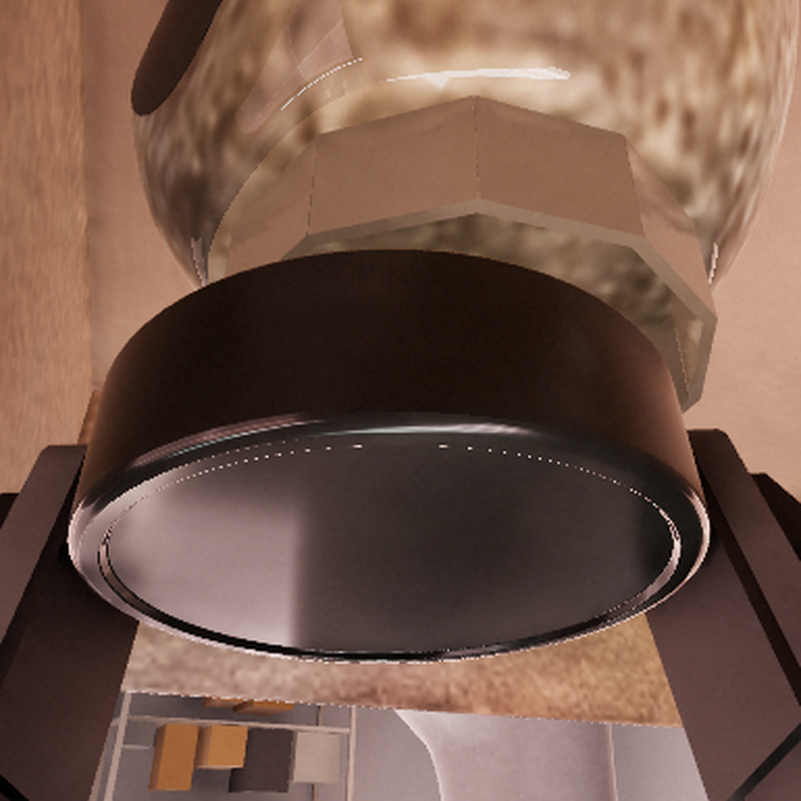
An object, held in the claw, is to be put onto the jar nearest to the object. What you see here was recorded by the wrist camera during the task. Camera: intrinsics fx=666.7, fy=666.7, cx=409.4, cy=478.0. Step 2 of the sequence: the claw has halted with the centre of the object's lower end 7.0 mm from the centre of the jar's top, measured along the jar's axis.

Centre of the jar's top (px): [458, 397]
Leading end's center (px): [392, 459]
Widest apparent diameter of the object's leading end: 574 px
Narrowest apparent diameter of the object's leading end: 315 px
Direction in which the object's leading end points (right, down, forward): [-0.02, -0.87, 0.49]
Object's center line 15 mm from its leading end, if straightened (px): [389, 578]
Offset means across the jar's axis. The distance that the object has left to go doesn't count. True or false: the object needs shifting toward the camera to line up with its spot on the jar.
True
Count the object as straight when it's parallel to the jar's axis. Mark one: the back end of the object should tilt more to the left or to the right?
left
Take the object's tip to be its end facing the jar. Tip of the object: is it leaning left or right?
Left.
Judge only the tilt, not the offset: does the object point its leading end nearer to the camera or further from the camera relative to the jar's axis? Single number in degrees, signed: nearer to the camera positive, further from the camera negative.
-3
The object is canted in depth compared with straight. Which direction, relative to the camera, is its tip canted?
Away from the camera
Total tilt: 4°
